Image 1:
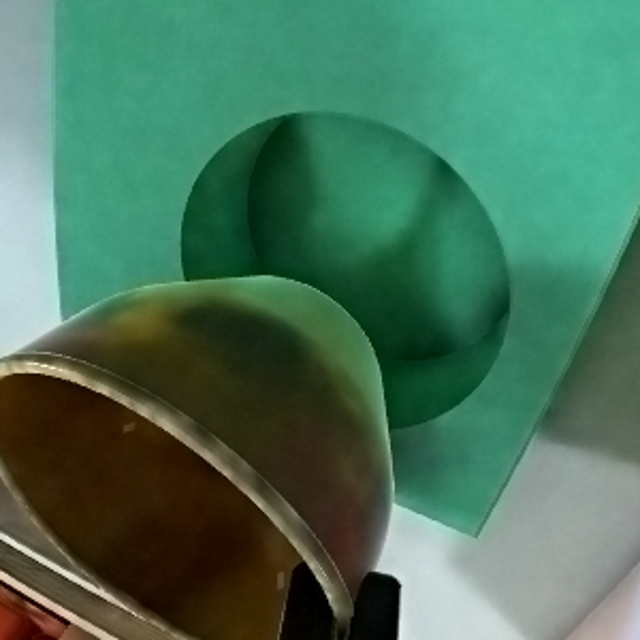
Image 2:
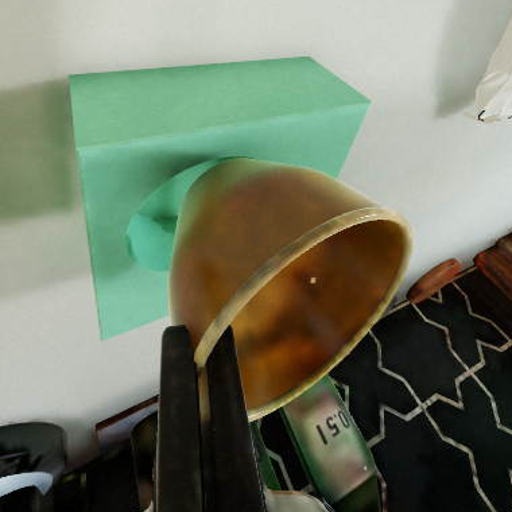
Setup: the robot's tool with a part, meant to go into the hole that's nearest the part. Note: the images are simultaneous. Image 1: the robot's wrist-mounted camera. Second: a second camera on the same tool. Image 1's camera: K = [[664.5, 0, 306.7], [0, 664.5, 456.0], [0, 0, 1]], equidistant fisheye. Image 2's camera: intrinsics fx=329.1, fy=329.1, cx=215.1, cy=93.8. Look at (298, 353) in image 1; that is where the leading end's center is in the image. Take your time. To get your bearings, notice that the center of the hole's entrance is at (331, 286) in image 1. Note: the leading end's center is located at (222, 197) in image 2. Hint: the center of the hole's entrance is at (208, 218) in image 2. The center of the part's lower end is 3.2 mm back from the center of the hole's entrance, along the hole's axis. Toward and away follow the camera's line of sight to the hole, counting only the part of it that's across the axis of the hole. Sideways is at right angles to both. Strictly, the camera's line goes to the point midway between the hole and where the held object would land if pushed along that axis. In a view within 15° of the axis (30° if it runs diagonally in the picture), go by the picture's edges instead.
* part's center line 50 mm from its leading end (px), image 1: (144, 539)
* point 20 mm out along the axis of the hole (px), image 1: (287, 337)
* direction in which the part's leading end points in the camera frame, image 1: [0.48, -0.67, 0.57]
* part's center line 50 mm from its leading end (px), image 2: (314, 320)
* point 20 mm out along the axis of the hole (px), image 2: (228, 263)
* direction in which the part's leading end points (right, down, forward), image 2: [-0.46, -0.40, 0.80]
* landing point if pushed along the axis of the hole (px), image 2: (219, 191)
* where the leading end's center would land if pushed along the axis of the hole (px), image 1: (304, 345)
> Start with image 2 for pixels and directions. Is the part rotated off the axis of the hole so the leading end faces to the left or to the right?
left
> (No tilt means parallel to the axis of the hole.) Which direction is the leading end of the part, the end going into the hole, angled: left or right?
left
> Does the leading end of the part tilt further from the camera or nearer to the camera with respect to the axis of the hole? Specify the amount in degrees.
further, 5.6°
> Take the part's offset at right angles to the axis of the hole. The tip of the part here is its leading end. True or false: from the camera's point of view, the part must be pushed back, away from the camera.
True
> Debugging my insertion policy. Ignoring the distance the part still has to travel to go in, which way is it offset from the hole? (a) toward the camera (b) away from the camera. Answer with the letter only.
a
